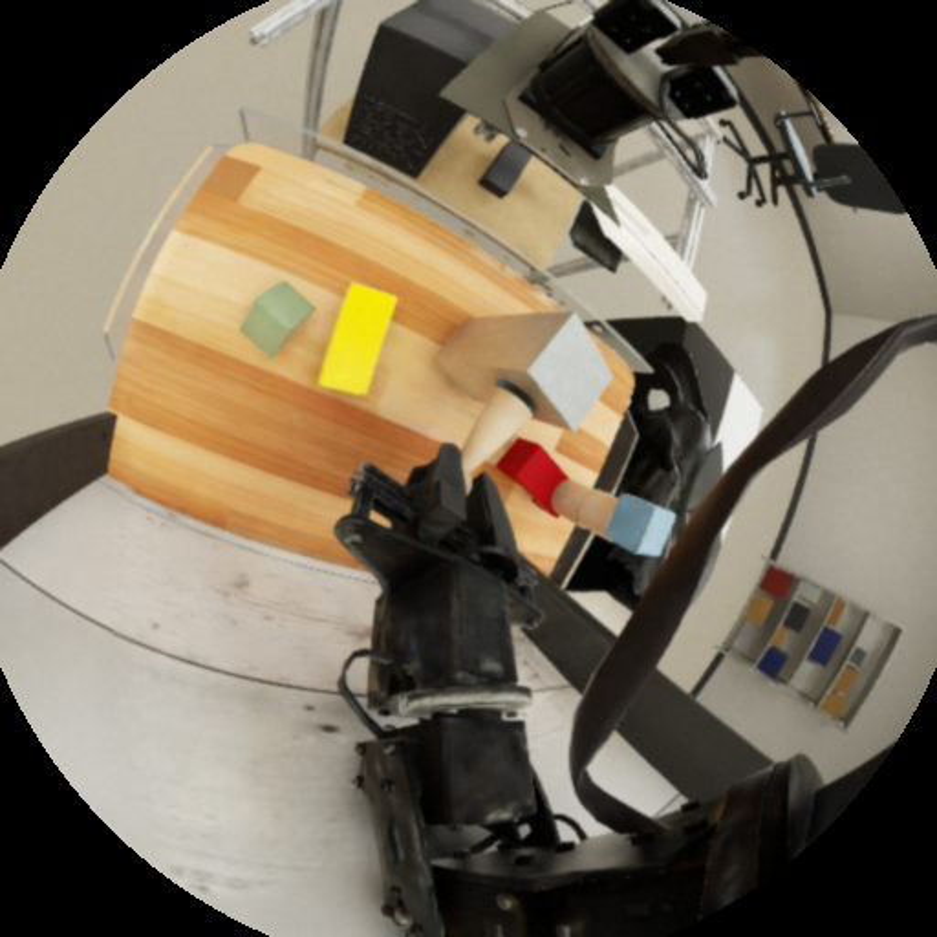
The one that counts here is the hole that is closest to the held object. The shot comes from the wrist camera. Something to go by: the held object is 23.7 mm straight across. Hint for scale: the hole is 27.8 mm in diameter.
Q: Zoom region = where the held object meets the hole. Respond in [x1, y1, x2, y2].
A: [410, 330, 600, 520]
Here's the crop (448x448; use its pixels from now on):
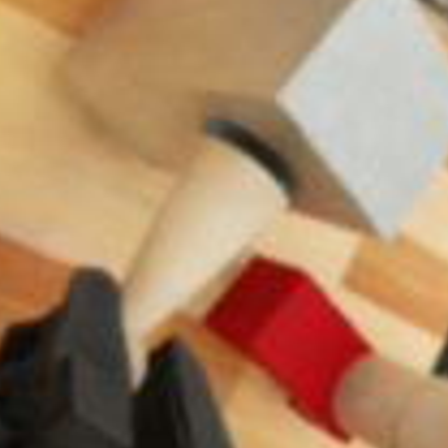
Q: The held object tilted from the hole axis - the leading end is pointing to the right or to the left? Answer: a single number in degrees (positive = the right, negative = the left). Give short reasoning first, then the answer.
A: Leading end at (242, 171)
30 mm back along its center line: (157, 282)
If it were straight, that would be at (156, 281)
The difference has a component of 1.4 px to the right
At about 4.81 px/mm, that's 1.4 / 4.81 = 0.3 mm
Its tail end leans asin(0.3 / 30) = 1° that way, so its leading end points to the left
=> -1
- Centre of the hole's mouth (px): (251, 158)
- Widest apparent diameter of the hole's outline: 128 px
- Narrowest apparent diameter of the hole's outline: 38 px
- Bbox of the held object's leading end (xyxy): [198, 135, 288, 206]
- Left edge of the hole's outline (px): (201, 119)
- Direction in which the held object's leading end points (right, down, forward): [0.61, -0.79, 0.05]
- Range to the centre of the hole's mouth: 18.1 cm
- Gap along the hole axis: 4.3 mm
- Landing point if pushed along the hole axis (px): (254, 156)
